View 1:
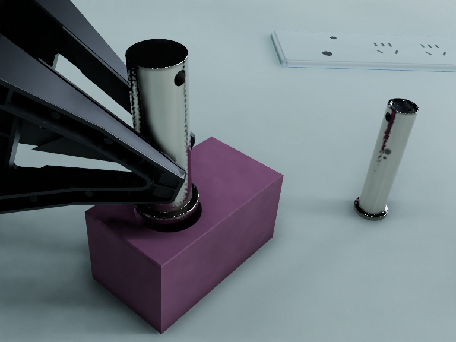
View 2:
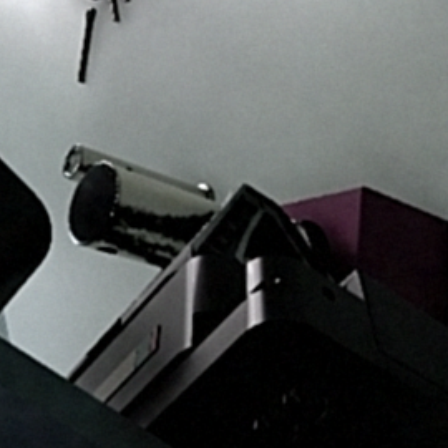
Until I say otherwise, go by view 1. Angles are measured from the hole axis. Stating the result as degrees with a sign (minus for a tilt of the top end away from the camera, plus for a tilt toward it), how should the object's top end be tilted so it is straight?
-2°
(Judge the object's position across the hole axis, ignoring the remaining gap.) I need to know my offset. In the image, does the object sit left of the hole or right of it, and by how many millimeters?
Left of it, 0.6 mm
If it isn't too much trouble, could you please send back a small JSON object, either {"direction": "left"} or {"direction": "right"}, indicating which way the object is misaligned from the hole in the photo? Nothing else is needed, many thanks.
{"direction": "left"}
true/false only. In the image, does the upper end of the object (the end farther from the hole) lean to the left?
true
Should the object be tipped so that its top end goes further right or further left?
right
